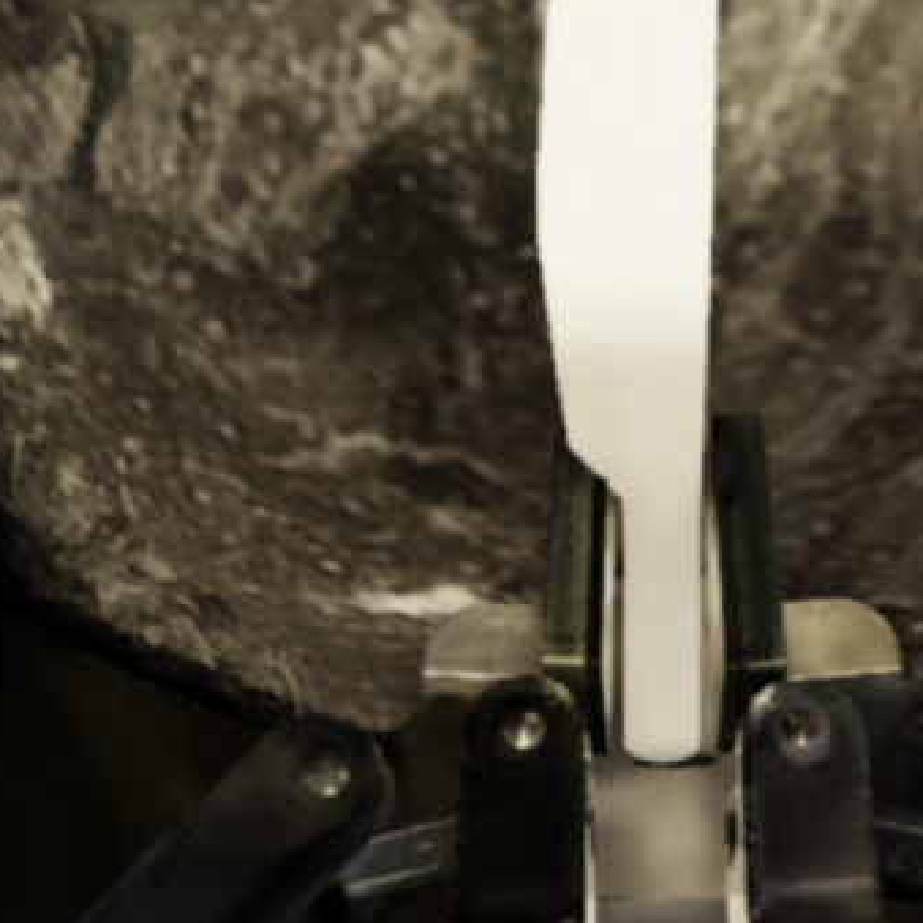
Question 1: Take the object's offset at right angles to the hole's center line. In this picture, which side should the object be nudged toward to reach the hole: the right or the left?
It should be nudged toward the right.

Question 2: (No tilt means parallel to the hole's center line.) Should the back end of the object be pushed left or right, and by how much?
Left, 2°

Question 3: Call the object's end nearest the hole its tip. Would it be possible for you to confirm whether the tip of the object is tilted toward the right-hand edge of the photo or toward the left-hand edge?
It is tilted toward the left-hand edge.

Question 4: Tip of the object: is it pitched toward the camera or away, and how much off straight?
Away, 9°

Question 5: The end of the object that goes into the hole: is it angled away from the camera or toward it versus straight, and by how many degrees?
Away from the camera, 9°
